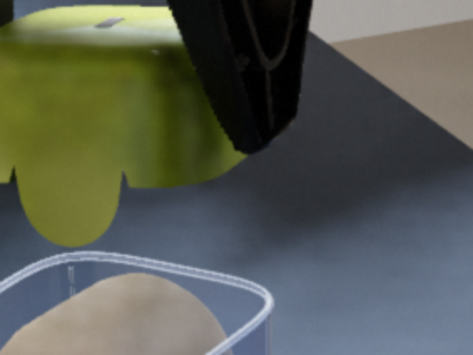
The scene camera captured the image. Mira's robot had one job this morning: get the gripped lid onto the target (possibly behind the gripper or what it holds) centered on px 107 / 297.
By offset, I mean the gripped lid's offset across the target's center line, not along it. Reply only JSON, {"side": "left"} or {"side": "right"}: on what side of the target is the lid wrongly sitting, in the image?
{"side": "right"}

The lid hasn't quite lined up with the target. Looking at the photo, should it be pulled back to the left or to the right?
It should be pulled back to the left.

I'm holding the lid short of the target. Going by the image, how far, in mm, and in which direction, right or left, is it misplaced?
2 mm, right

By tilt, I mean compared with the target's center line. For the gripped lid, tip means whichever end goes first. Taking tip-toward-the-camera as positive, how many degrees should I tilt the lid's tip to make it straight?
-9 degrees

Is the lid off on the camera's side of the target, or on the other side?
the other side

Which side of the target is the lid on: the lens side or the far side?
the far side
